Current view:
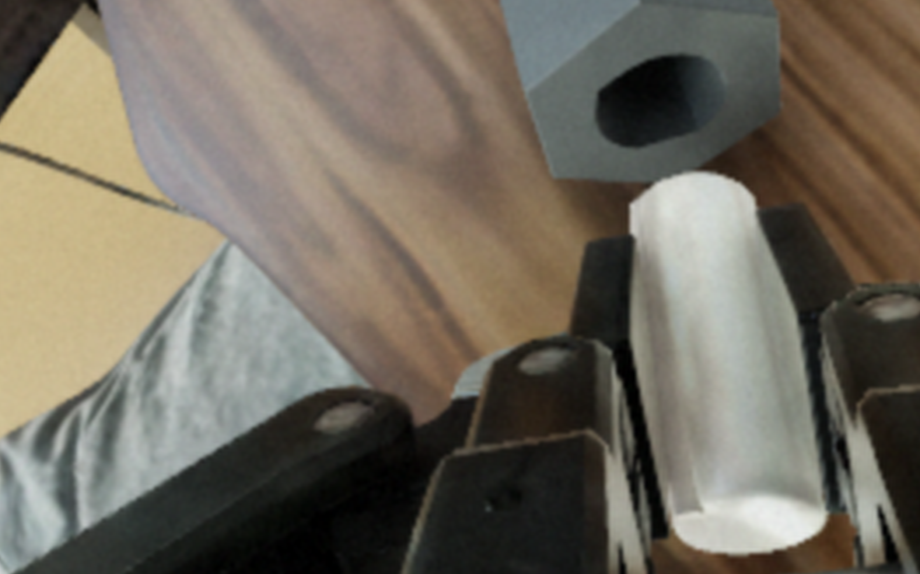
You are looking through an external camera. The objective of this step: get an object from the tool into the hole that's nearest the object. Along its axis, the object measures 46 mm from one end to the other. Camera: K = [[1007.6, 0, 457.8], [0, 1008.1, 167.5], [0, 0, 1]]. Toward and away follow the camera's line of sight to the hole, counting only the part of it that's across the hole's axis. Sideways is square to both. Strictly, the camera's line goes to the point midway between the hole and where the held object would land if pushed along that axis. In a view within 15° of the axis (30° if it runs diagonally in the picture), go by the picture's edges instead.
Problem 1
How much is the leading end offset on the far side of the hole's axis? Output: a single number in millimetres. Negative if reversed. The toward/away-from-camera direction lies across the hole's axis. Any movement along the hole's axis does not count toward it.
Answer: 10.2

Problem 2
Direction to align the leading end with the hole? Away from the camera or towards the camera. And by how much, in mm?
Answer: 10.2 mm towards

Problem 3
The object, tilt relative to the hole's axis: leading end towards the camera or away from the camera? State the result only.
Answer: Away

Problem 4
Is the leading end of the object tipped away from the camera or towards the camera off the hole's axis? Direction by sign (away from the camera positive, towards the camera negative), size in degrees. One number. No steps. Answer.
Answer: 4.4

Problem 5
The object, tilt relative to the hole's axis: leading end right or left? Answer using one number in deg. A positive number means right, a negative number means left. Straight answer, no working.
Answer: 7.7

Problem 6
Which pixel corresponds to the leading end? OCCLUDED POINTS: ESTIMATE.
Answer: (688, 208)

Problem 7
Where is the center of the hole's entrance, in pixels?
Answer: (658, 103)

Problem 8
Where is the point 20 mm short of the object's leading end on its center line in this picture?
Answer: (711, 329)

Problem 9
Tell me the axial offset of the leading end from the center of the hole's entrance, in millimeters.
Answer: 11.5

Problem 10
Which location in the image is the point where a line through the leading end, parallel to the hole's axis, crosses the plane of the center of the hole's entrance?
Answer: (666, 147)
